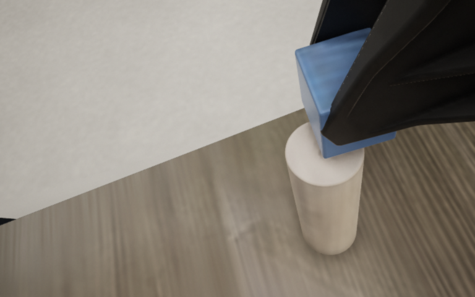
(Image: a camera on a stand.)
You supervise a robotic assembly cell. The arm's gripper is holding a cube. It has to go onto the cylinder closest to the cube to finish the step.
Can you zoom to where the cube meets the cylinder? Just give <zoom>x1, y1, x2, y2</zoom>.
<zoom>260, 30, 470, 240</zoom>
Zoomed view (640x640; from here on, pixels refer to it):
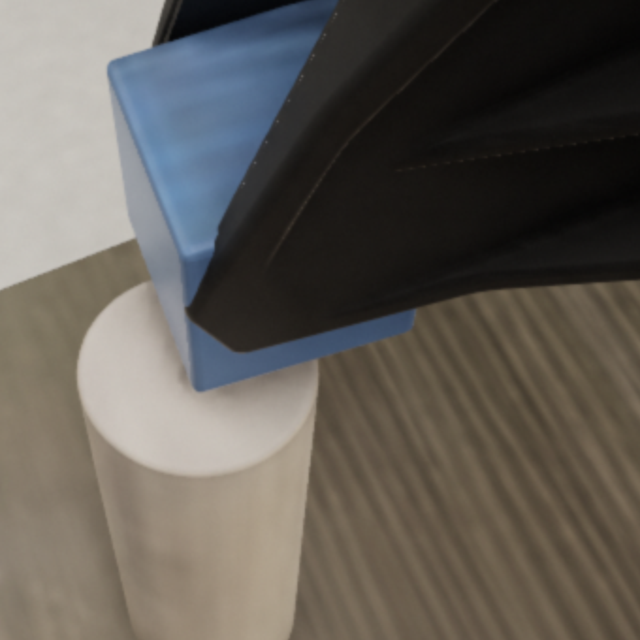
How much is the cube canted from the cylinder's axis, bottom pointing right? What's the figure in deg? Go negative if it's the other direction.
1
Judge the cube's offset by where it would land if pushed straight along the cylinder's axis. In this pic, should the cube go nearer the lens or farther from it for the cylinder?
Nearer
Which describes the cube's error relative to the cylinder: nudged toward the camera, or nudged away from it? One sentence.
It's nudged away from the camera.
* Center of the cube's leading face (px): (262, 268)
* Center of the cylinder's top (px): (194, 366)
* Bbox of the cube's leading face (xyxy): [125, 151, 416, 396]
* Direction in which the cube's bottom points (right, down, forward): [0.22, 0.50, 0.83]
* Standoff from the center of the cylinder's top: 2.6 mm
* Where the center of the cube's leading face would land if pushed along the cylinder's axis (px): (262, 280)
